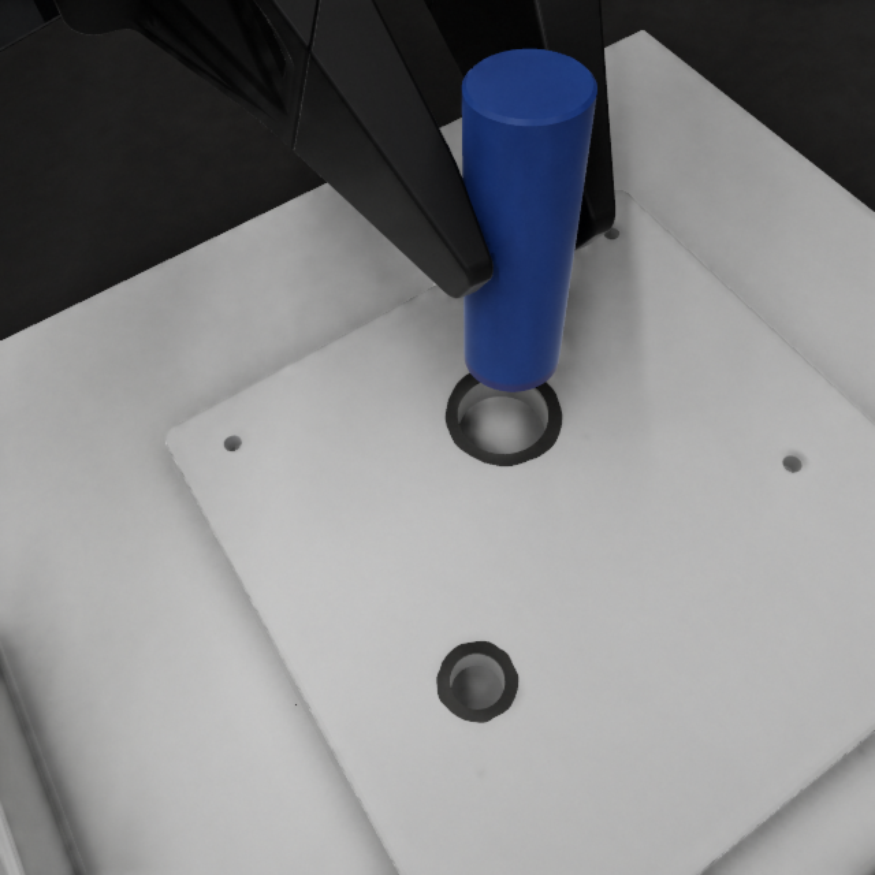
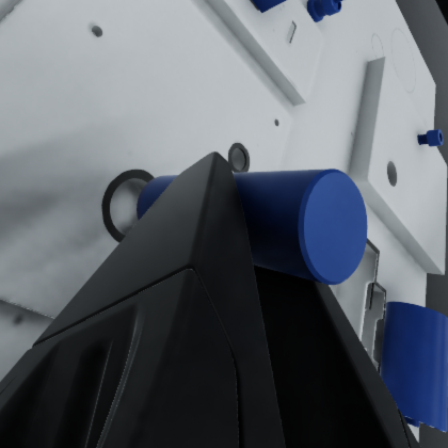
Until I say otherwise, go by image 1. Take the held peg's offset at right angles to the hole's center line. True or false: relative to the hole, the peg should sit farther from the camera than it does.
False
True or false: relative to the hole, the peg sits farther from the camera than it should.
True
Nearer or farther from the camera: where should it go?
nearer
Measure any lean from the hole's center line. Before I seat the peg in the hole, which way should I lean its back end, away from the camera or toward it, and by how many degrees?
Toward the camera, by 7 degrees.
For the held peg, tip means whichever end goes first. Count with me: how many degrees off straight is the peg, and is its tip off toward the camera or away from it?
7 degrees, toward the camera.
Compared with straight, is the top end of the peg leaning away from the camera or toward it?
Away
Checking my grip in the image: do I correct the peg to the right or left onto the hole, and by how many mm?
Left, 0.7 mm
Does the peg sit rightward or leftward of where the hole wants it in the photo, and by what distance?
Rightward, 0.7 mm
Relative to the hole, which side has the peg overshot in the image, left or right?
Right
